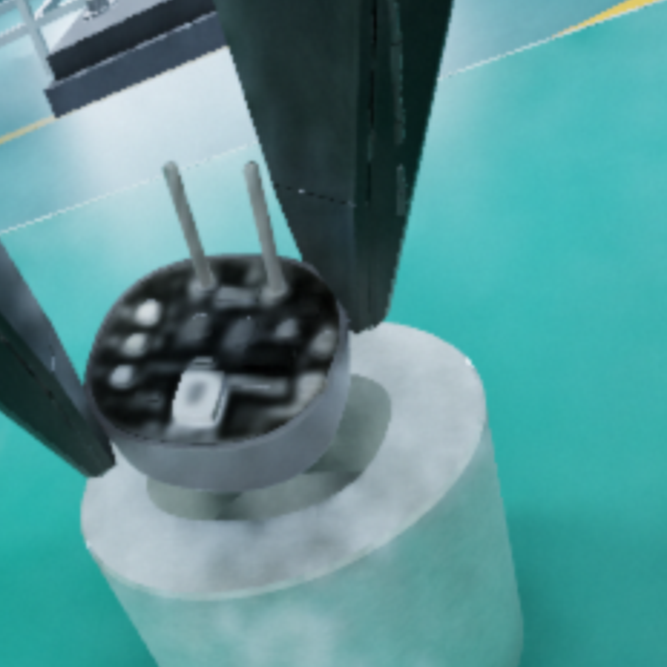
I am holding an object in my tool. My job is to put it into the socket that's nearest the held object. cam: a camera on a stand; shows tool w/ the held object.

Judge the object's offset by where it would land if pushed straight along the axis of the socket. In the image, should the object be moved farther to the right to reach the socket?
Yes
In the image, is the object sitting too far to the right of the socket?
No
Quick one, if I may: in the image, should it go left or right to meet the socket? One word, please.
right
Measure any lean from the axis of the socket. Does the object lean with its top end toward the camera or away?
toward
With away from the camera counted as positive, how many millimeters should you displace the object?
-2.4 mm
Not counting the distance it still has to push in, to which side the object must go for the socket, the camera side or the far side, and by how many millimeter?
To the camera side, 2.4 mm.
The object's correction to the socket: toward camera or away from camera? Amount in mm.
Toward camera, 2.4 mm.
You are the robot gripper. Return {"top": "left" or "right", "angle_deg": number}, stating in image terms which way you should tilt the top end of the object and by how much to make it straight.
{"top": "left", "angle_deg": 2}
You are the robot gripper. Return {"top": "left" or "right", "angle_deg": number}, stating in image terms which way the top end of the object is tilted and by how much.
{"top": "right", "angle_deg": 2}
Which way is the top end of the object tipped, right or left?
It's tipped right.
